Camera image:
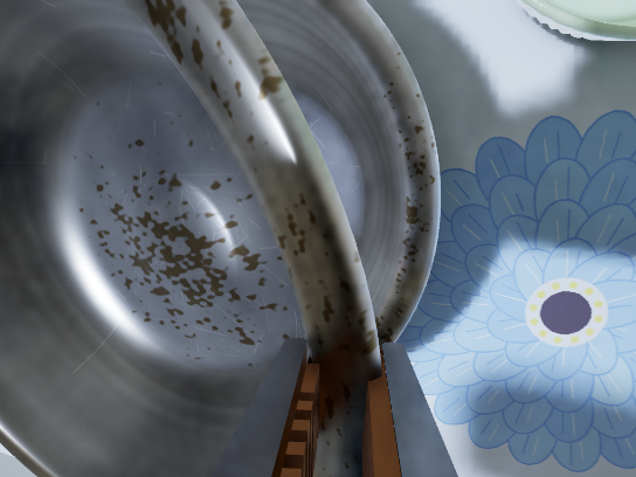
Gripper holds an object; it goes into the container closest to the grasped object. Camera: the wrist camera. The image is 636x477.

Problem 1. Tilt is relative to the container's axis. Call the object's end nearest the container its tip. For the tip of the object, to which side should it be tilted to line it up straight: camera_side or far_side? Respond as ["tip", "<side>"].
["tip", "far_side"]
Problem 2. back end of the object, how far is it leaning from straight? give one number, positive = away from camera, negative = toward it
+8.3°
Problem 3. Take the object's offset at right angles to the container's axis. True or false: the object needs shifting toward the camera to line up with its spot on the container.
False
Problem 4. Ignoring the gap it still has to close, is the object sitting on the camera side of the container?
Yes
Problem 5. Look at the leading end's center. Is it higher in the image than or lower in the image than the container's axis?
lower
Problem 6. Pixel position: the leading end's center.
(180, 243)
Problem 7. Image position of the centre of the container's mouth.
(202, 207)
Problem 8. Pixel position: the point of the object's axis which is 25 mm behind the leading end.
(119, 269)
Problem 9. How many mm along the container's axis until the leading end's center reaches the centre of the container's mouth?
20 mm
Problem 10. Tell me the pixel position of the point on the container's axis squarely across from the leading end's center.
(166, 212)
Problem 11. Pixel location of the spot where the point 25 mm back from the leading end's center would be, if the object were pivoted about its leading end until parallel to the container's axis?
(123, 257)
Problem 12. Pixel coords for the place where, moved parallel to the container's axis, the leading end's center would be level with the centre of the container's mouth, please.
(215, 234)
